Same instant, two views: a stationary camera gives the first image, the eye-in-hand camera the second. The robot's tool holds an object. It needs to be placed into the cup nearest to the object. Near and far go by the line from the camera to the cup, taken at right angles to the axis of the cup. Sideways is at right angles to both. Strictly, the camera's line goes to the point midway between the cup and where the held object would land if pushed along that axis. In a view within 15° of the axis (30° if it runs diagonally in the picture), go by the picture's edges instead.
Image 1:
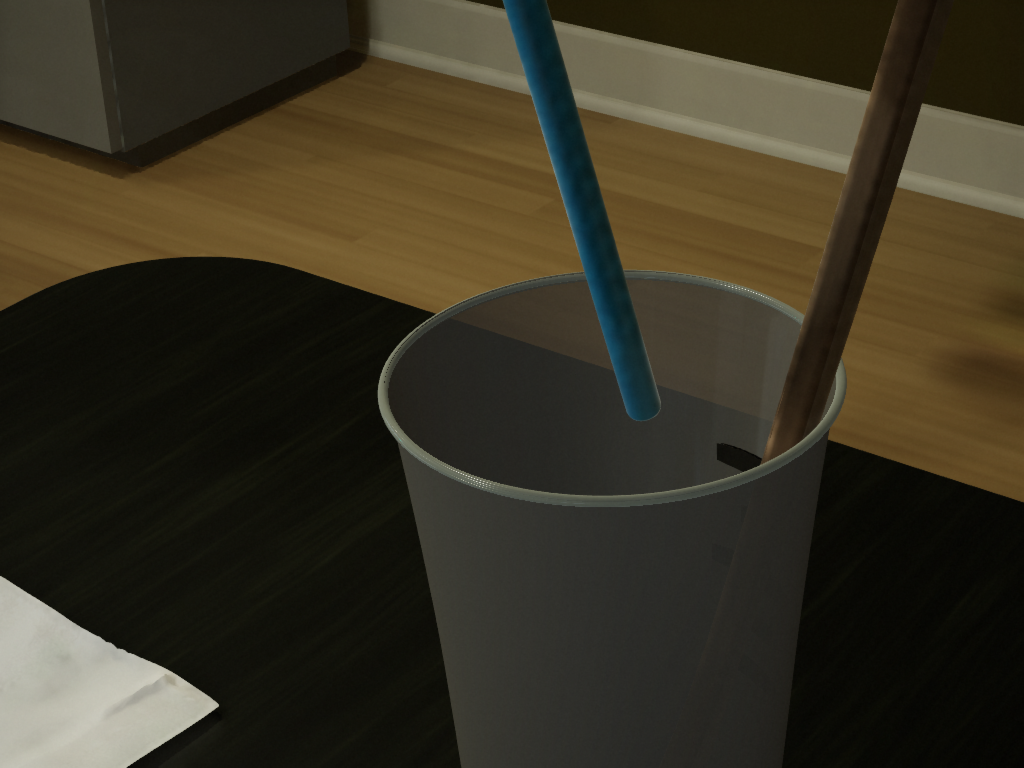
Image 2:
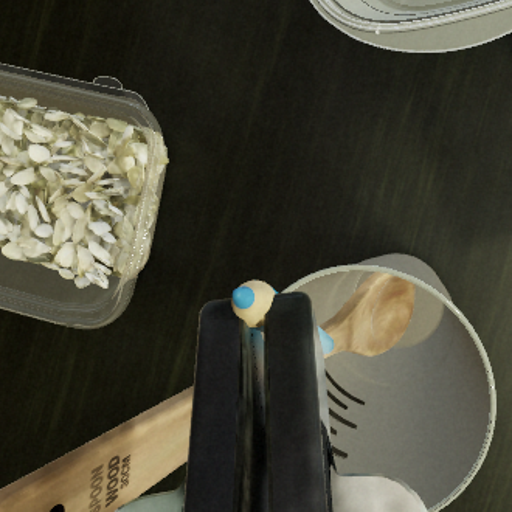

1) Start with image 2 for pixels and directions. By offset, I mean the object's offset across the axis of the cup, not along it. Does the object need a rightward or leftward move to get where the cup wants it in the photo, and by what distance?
Rightward, 21.0 mm
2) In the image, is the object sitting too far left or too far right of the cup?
Left
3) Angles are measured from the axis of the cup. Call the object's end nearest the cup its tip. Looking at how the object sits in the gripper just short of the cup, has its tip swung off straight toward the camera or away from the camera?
Its tip has swung 18° away from the camera.
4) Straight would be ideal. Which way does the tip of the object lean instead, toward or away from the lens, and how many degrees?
Away from the lens, 18°
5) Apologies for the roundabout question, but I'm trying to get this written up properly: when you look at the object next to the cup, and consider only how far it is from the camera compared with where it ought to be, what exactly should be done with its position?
Move it farther from the camera
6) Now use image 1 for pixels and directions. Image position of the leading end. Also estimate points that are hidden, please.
(644, 410)
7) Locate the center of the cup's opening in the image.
(610, 373)
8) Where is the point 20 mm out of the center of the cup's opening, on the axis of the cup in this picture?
(608, 288)
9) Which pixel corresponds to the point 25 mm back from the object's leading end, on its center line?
(618, 320)
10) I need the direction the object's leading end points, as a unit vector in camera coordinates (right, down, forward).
[0.24, 0.70, 0.67]
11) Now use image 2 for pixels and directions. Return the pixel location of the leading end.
(325, 344)
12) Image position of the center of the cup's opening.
(362, 396)
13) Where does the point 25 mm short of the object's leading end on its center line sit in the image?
(320, 341)
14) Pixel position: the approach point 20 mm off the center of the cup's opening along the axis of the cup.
(355, 416)
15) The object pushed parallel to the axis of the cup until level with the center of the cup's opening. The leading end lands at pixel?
(327, 341)
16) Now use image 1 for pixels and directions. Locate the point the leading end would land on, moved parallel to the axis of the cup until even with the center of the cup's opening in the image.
(645, 429)
